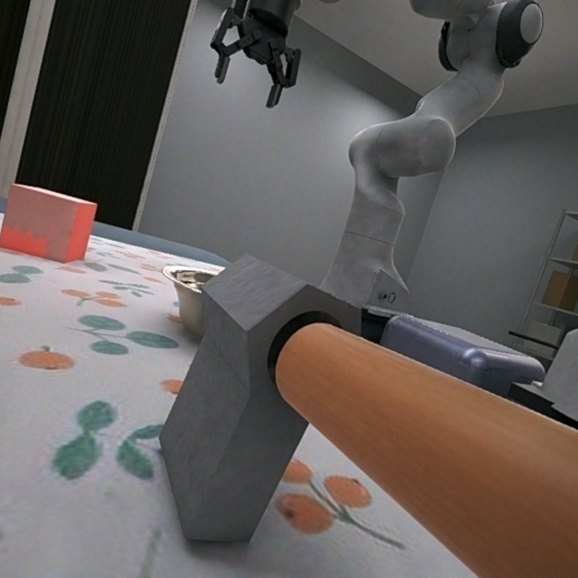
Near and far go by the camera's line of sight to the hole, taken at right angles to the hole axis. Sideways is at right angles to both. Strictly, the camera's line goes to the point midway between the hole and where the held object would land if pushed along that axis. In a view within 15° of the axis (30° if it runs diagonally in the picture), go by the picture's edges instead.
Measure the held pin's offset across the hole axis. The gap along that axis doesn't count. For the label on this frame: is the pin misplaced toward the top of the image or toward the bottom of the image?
Bottom

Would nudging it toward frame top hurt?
No

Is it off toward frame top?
No

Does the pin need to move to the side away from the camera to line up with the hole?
Yes

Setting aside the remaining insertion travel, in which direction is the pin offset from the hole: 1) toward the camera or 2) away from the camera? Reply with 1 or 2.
1

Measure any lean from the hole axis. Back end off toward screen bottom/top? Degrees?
Toward screen top, 4.2°

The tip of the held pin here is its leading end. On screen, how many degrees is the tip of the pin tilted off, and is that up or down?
4.2°, down
